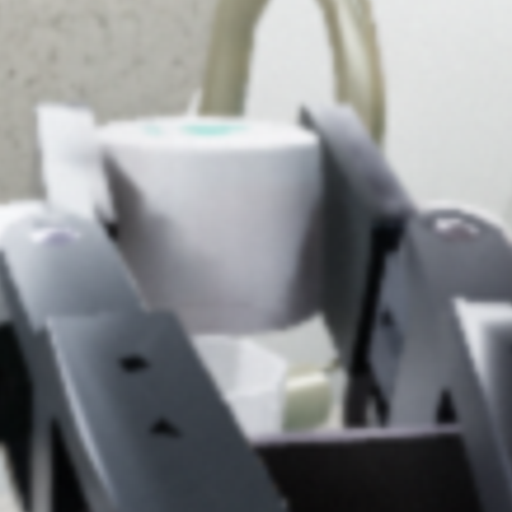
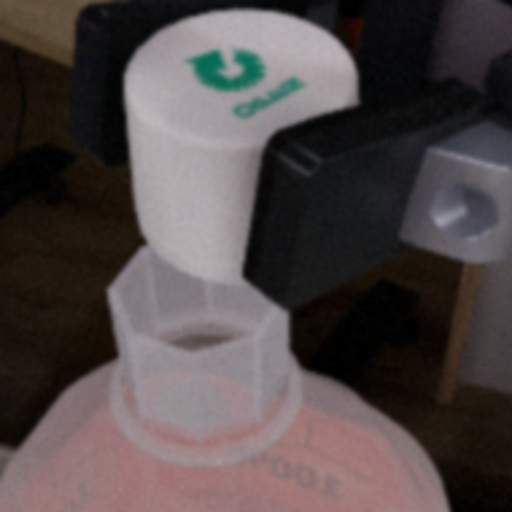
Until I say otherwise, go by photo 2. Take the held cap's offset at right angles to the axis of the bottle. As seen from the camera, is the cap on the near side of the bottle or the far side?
far
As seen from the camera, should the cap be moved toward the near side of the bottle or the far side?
near
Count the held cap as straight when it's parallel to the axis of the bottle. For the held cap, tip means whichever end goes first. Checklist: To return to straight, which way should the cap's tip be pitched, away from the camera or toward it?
The tip should be pitched 3° toward the camera.
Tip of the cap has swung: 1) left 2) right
2
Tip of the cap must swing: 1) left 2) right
1
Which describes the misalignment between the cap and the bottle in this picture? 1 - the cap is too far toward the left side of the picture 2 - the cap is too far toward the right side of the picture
2
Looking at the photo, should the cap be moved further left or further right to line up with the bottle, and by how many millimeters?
Further left, 8 mm
